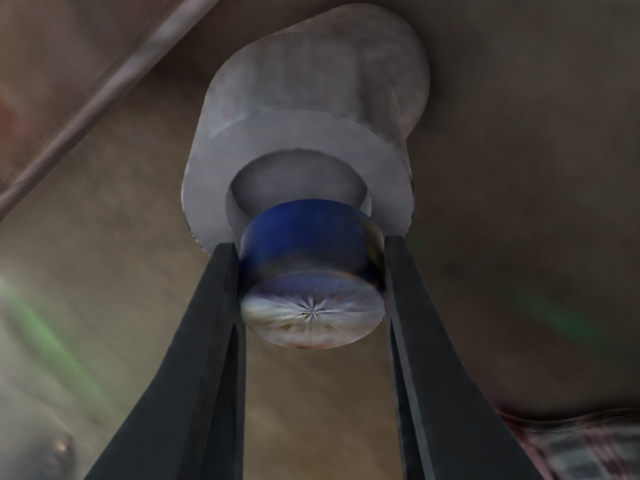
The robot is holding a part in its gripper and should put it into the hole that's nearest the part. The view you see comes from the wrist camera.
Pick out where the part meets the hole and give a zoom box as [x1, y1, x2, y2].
[170, 110, 450, 390]
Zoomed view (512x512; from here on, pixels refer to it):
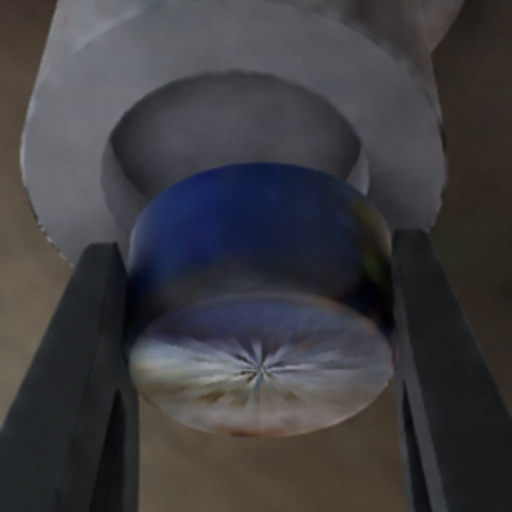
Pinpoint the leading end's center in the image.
[260, 253]
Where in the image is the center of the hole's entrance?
[234, 183]
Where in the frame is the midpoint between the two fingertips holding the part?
[258, 259]
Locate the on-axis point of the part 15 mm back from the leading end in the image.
[261, 361]
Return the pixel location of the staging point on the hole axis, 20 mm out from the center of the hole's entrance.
[229, 304]
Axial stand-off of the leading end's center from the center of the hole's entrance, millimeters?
6.3 mm
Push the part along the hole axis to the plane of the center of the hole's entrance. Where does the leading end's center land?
[260, 217]
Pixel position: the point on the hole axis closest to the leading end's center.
[233, 218]
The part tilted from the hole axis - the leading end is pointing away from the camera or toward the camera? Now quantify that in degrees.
toward, 8.0°
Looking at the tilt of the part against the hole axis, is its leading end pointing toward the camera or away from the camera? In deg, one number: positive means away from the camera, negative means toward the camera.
-8.0
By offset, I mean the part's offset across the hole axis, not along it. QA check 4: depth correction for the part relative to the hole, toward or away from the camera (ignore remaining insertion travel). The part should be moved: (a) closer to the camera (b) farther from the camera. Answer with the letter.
a
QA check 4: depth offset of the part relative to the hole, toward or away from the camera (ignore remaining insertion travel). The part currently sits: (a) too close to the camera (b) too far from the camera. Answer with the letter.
b
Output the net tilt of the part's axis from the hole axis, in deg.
8.0°
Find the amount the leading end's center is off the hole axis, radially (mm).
6.1 mm
